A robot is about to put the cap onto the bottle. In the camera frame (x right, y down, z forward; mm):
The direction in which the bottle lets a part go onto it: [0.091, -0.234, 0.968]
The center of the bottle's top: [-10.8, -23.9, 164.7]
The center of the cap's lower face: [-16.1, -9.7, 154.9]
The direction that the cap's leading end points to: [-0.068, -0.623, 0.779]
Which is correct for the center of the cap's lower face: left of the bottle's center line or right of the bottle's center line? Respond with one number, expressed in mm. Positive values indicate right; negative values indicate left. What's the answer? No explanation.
-4

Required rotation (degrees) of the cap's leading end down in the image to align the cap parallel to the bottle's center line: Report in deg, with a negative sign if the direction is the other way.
+25

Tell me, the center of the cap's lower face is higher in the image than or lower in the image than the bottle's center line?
Lower

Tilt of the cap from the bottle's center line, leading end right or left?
Left
